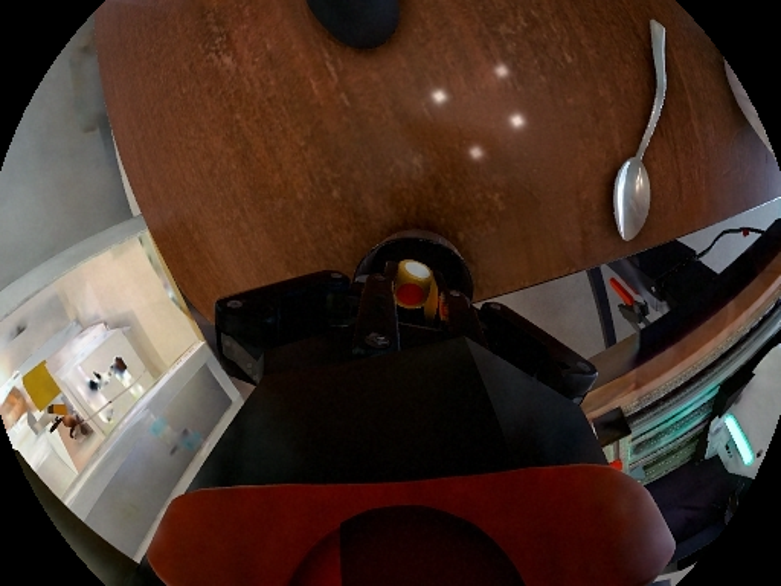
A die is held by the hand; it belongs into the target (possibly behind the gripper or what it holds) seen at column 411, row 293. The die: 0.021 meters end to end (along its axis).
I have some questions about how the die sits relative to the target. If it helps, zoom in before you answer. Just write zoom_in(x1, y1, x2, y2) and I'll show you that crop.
zoom_in(340, 90, 630, 380)
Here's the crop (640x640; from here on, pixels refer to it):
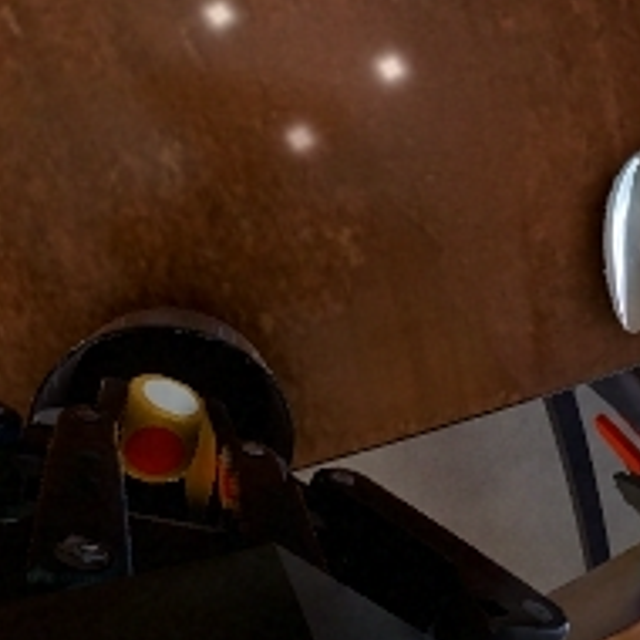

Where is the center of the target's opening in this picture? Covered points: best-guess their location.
[158, 448]

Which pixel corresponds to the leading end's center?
[158, 407]

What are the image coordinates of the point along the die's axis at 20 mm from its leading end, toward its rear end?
[155, 447]

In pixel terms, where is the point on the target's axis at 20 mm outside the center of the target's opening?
[151, 481]

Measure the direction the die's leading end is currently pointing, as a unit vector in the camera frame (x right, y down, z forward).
[0.10, -0.56, 0.82]

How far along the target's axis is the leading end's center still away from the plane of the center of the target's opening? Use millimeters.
14 mm

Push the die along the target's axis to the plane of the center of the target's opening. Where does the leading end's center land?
[163, 387]

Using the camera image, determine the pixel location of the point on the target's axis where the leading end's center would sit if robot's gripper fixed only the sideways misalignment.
[153, 471]

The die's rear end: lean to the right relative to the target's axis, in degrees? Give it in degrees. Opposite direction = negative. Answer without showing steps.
4.9

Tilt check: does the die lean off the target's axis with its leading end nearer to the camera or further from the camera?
Nearer

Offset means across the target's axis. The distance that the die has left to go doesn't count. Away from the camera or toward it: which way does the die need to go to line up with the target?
away
